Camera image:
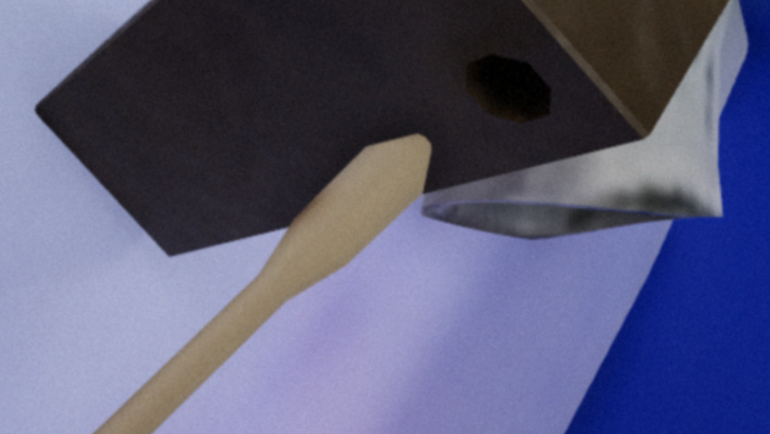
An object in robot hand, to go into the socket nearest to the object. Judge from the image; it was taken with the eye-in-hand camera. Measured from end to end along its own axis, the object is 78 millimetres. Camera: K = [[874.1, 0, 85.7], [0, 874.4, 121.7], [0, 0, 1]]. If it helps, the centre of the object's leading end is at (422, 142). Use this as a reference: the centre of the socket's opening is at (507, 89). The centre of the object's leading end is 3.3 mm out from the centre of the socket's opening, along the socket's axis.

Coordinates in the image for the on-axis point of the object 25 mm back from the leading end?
(170, 387)
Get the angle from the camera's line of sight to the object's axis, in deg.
59 degrees
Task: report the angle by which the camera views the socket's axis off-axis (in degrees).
47 degrees
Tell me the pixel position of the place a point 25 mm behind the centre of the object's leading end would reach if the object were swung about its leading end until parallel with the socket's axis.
(215, 415)
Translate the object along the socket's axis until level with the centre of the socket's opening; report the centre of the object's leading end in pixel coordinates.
(444, 113)
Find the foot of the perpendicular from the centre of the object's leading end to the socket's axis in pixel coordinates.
(484, 120)
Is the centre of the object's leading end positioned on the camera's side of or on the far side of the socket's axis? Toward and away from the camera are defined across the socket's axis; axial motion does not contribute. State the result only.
far side
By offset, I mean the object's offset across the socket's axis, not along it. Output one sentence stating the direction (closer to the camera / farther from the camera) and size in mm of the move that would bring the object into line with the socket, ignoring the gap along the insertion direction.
Move it 5 mm closer to the camera.
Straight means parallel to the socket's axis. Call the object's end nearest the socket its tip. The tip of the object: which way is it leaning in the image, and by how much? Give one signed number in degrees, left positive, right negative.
-7°
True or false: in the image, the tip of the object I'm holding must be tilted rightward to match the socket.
False
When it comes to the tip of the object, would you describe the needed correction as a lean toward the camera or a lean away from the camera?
Away
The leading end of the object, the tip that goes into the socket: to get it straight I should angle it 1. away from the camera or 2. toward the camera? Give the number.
1
